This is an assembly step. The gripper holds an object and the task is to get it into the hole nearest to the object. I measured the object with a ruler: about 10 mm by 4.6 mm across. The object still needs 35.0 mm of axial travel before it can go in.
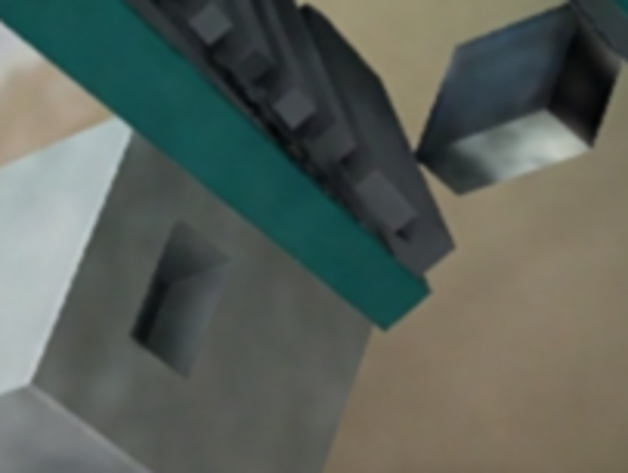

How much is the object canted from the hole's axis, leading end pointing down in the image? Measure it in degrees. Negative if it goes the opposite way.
-1
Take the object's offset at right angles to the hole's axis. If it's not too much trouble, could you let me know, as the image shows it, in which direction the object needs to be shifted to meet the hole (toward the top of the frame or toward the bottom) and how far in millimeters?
Toward the bottom of the frame, 4.7 mm
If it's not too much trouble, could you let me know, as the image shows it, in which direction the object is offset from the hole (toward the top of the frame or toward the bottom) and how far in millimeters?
Toward the top of the frame, 4.7 mm
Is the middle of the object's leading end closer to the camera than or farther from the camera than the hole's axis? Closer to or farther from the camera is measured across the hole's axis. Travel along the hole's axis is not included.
Closer
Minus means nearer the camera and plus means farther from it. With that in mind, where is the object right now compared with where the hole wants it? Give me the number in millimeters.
-1.9 mm
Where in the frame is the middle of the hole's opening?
(182, 297)
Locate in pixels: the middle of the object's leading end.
(457, 120)
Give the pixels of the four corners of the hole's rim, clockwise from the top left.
(176, 215), (233, 260), (187, 380), (129, 336)
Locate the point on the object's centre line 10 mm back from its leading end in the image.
(558, 83)
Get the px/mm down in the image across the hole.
13.2
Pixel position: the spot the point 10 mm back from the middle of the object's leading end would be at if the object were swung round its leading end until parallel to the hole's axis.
(557, 80)
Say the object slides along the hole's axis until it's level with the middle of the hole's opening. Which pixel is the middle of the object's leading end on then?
(142, 246)
